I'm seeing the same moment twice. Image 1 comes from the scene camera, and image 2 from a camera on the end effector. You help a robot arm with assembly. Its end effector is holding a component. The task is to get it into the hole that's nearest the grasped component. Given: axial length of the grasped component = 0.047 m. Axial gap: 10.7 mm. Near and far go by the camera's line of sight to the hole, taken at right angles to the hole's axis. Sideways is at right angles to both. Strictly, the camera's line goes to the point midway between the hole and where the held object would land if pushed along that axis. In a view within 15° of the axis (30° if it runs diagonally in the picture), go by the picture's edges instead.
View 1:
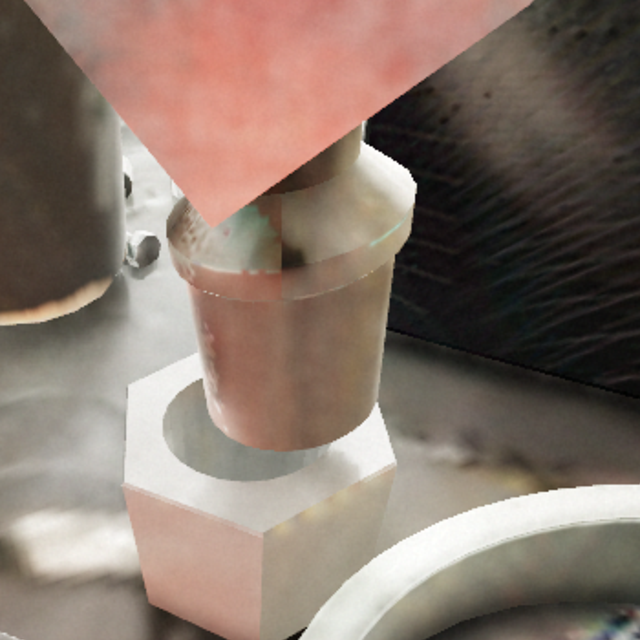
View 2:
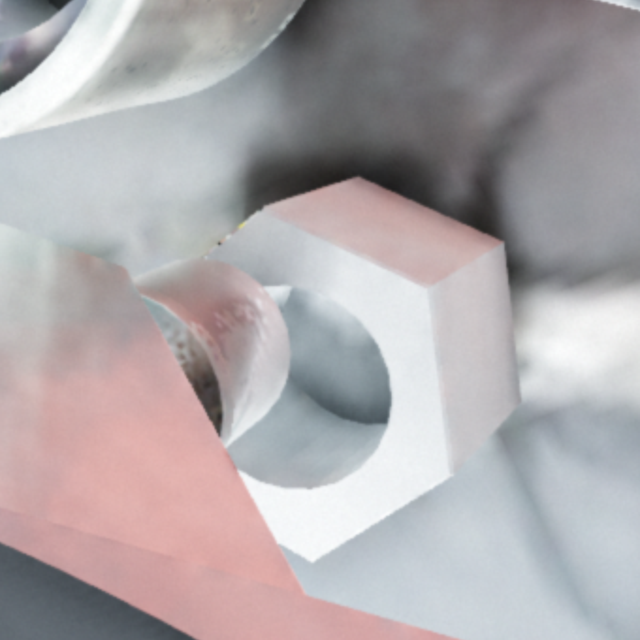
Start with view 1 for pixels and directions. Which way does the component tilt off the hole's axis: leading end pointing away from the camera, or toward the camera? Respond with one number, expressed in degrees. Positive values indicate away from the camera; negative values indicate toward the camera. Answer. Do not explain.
+1

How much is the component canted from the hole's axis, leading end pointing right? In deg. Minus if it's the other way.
+4

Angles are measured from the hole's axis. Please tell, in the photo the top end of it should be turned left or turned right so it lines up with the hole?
right

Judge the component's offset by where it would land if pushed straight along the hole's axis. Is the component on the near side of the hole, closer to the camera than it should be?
Yes

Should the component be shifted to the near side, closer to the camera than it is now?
No

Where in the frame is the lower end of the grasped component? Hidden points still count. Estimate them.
[289, 392]

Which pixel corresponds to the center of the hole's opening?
[247, 419]

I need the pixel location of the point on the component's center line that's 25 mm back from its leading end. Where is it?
[282, 186]

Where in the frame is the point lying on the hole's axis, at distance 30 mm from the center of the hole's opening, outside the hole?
[247, 211]

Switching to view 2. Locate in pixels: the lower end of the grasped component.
[201, 348]

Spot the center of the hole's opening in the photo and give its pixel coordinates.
[286, 389]

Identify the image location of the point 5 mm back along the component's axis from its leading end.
[183, 357]

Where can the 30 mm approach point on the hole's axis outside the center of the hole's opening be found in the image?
[164, 466]

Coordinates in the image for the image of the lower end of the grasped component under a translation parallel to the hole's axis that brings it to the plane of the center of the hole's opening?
[242, 327]

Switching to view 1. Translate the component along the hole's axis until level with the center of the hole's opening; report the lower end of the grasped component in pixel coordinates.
[285, 454]

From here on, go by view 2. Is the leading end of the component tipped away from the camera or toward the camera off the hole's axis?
Away

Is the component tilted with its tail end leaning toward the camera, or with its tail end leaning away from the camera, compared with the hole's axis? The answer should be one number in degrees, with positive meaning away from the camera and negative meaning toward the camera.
-4
